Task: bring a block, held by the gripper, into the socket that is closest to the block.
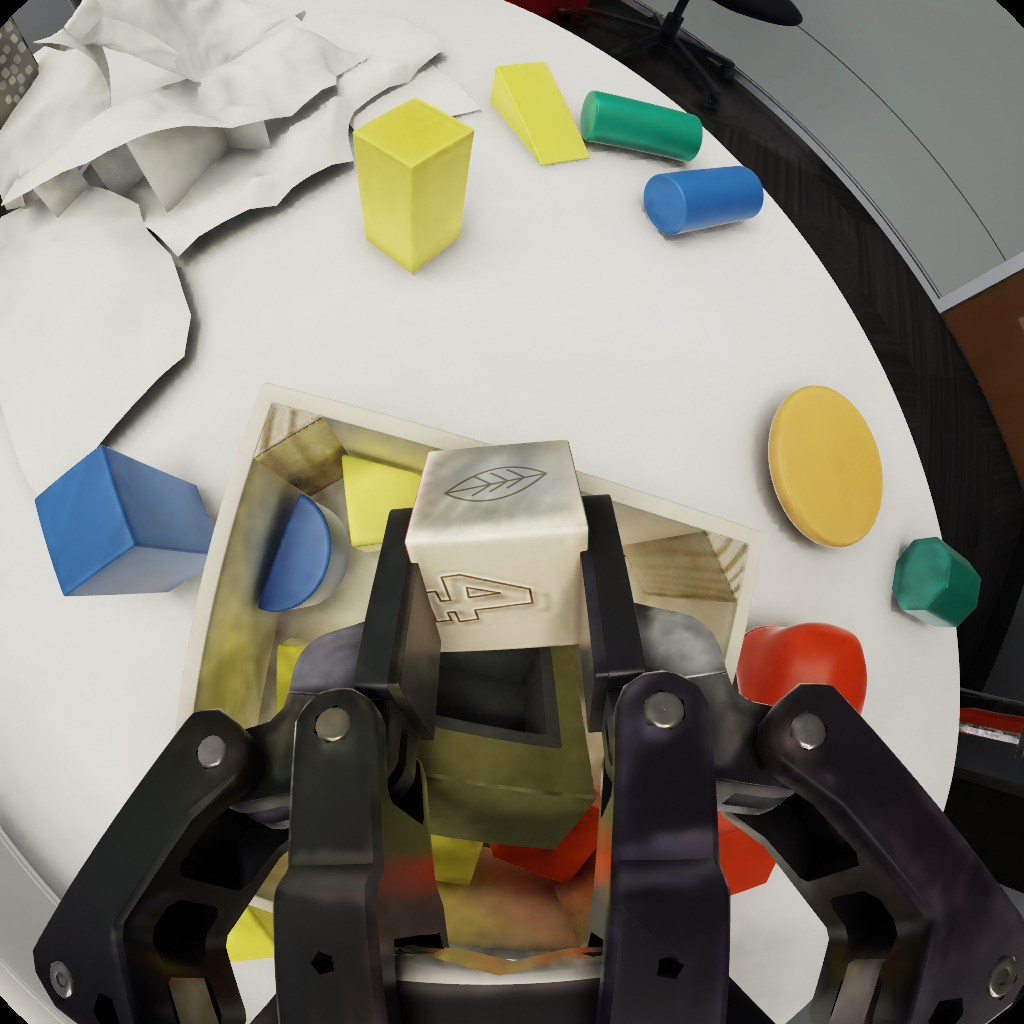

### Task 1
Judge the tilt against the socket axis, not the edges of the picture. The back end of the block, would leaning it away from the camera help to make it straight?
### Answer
Yes
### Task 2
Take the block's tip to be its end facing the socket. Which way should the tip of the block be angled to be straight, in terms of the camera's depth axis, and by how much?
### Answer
Toward the camera, 15°
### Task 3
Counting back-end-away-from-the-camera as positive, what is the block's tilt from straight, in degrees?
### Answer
-15 degrees
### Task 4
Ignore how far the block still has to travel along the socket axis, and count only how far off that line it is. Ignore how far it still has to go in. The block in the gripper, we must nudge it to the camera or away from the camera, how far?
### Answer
Away from the camera, 1 mm.
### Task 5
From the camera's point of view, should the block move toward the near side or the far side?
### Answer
Toward the far side.
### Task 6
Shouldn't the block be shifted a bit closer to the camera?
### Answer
No
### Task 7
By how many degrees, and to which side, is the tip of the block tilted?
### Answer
18° to the right
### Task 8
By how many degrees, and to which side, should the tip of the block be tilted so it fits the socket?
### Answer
18° to the left
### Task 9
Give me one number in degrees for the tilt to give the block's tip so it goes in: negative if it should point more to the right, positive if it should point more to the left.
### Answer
+18°
